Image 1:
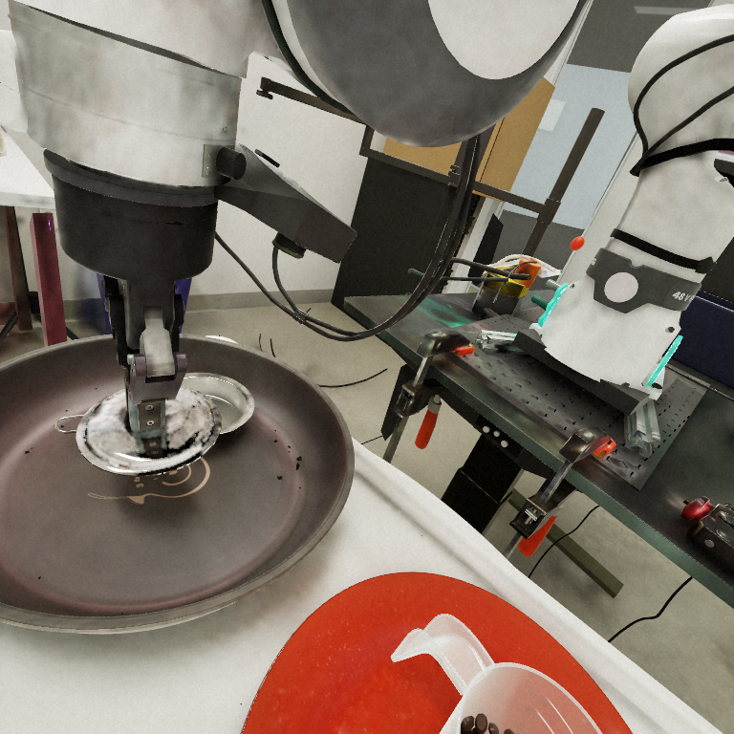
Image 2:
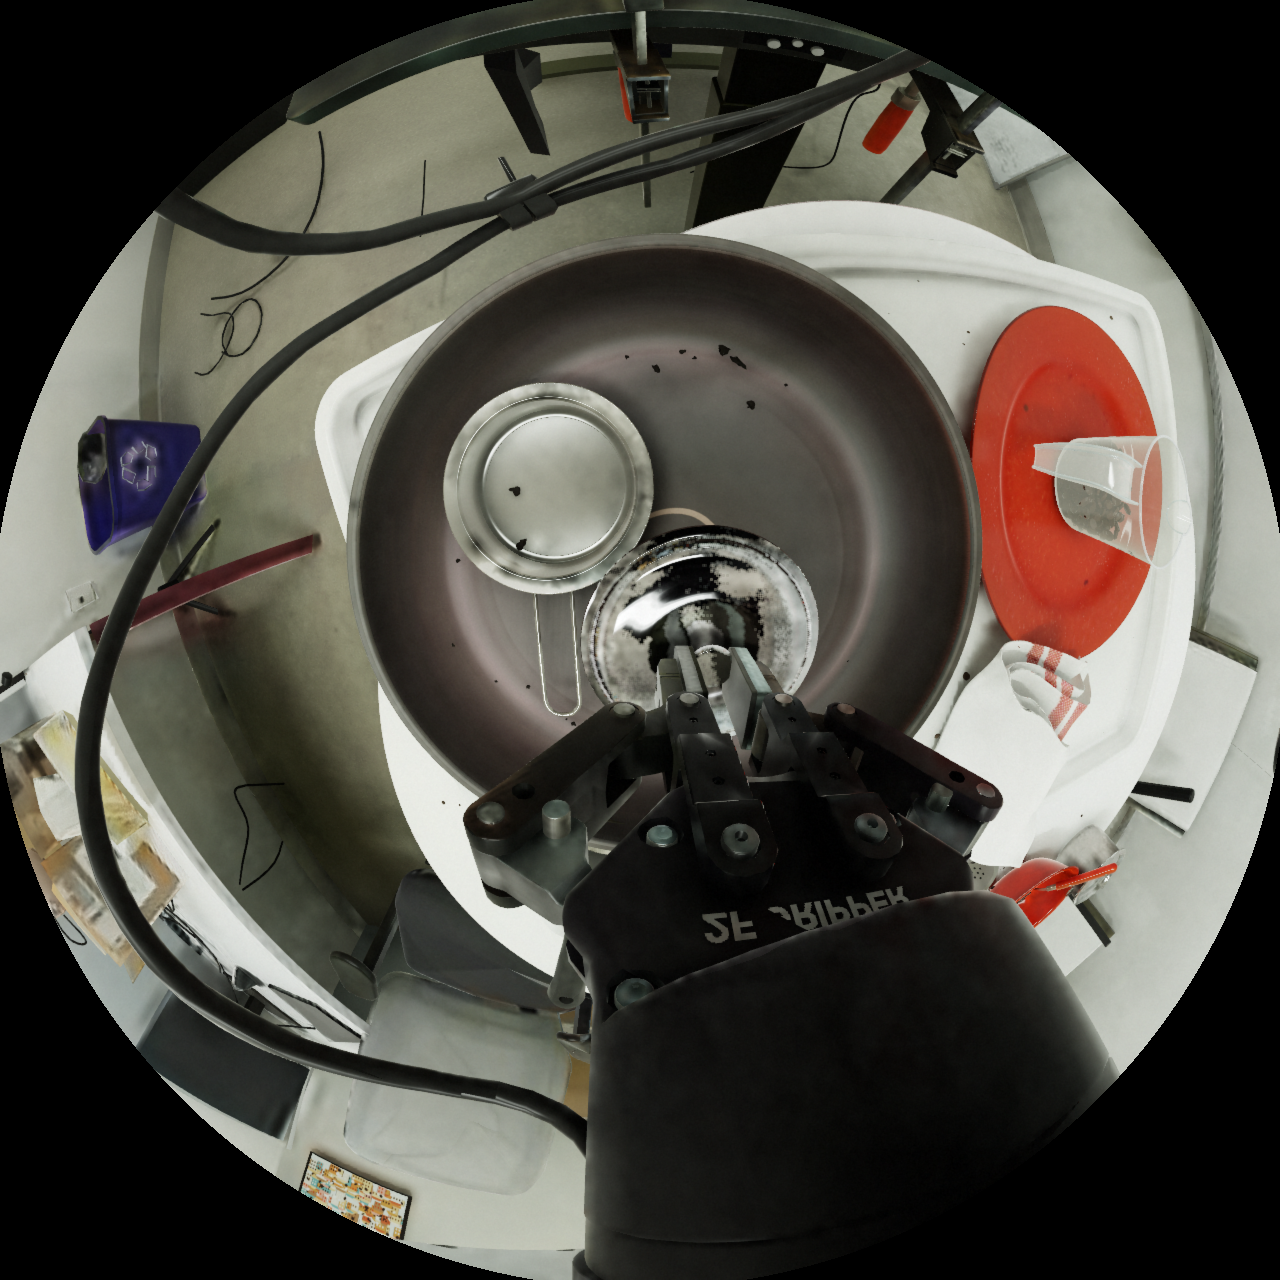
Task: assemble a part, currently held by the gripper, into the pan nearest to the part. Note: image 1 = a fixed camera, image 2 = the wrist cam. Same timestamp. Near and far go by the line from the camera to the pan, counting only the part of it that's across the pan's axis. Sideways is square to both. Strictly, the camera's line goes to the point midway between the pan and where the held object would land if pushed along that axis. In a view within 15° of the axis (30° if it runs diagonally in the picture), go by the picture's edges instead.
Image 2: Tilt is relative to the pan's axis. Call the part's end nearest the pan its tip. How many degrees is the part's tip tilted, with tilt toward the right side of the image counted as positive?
-2°

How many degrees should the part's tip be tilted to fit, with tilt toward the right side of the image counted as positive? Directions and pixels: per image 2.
2°
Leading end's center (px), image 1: (154, 424)
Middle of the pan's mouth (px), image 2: (675, 595)
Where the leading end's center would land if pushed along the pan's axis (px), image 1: (153, 438)

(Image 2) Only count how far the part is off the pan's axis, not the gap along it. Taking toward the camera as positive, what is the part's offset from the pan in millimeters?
-18.9 mm

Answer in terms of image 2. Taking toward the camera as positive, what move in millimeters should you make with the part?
18.9 mm

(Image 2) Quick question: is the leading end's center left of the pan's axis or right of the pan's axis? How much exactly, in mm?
Right, 5.8 mm
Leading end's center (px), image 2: (703, 645)
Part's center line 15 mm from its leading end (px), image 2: (710, 664)
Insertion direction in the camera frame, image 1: [-0.28, 0.83, 0.48]
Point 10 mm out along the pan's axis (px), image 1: (173, 416)
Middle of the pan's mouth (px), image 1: (173, 425)
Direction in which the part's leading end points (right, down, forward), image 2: [-0.03, -0.45, 0.89]
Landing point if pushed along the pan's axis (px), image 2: (700, 633)

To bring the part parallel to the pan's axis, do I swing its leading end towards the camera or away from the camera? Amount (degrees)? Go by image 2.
Away, 5°

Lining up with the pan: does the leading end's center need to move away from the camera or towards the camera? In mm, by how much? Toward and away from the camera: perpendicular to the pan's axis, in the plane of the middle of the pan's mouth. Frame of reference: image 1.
Away, 14.4 mm

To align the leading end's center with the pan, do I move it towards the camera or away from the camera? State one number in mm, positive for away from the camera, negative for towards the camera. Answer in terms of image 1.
14.4
